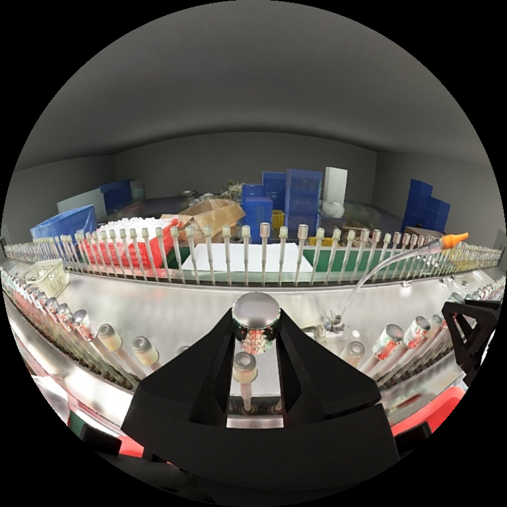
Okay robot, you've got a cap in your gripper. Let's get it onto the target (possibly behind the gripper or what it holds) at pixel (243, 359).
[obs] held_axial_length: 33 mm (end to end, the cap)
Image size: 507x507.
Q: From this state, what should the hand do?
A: Tilt the cap's tail end 7 deg further from the camera, pivoting on its lower end. Shift the cap 8.5 mm to the left. Then push it straight on.
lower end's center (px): (255, 337)
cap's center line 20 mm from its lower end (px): (255, 321)
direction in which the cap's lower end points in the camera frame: [-0.01, 0.82, 0.57]
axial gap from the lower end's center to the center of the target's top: 34.9 mm
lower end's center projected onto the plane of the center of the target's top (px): (254, 360)
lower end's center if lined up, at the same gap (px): (242, 336)
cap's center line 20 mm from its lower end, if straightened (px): (256, 317)
